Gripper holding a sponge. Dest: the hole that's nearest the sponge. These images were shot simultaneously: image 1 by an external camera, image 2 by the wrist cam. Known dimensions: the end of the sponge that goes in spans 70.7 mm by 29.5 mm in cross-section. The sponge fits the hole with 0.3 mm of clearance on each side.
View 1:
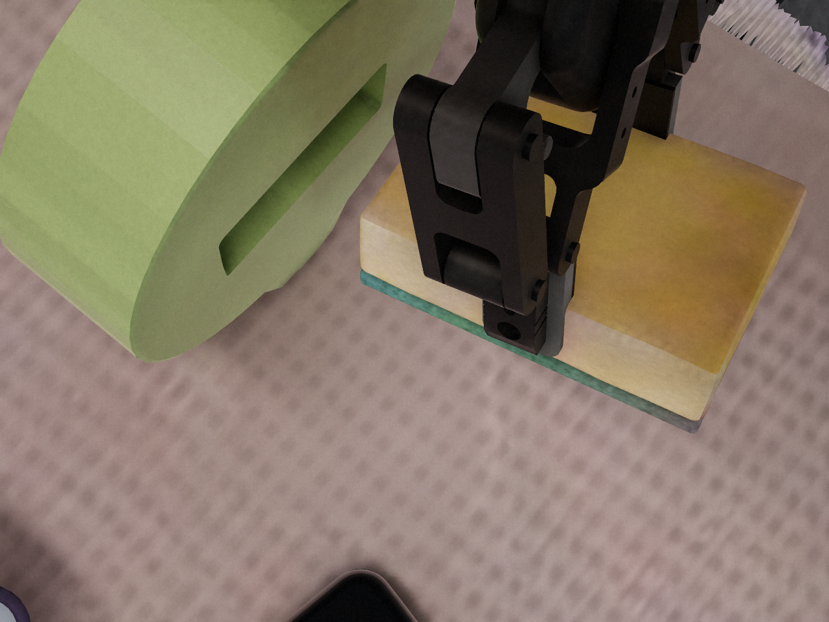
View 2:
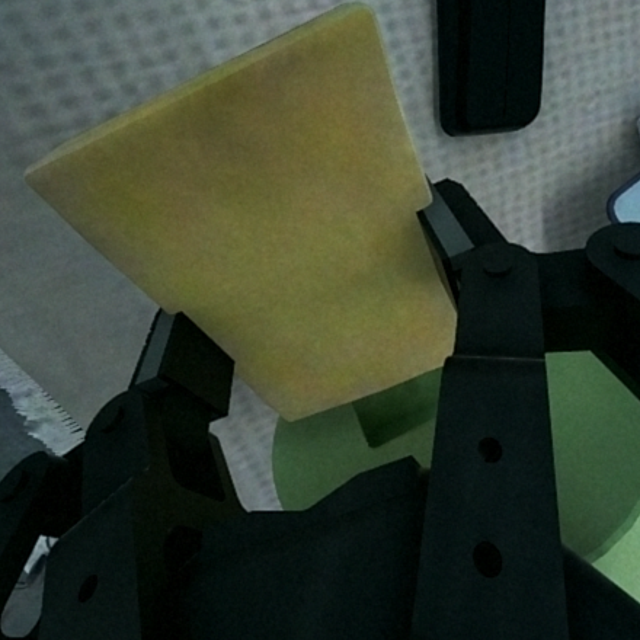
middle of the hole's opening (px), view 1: (305, 170)
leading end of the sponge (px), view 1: (418, 167)
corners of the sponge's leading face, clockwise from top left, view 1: (477, 56), (472, 127), (357, 282), (353, 215)
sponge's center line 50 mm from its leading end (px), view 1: (578, 234)
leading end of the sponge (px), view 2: (375, 358)
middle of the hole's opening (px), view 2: (438, 381)
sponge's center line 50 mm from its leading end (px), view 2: (313, 259)
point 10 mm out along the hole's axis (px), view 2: (432, 362)
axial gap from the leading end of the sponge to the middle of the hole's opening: 24 mm
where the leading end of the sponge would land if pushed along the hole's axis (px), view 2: (392, 407)
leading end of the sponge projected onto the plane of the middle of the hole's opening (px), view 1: (353, 116)
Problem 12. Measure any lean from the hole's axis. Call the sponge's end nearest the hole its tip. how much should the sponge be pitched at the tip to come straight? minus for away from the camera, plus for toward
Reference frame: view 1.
+10°
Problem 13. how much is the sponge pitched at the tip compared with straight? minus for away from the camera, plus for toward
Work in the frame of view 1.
-10°
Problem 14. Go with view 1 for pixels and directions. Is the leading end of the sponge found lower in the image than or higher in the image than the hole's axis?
higher
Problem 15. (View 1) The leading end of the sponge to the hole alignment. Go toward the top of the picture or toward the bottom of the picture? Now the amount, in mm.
down, 20 mm
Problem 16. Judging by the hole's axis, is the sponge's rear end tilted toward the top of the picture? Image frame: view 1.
yes
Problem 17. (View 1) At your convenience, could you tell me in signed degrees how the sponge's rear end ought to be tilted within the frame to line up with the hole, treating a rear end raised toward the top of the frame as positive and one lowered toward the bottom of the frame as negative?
-14°
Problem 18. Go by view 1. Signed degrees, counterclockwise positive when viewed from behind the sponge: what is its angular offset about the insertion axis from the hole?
-15
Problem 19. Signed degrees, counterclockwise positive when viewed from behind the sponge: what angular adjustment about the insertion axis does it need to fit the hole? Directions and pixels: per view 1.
+15
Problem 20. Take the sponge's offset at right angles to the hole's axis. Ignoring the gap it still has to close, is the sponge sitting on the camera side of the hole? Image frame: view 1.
No
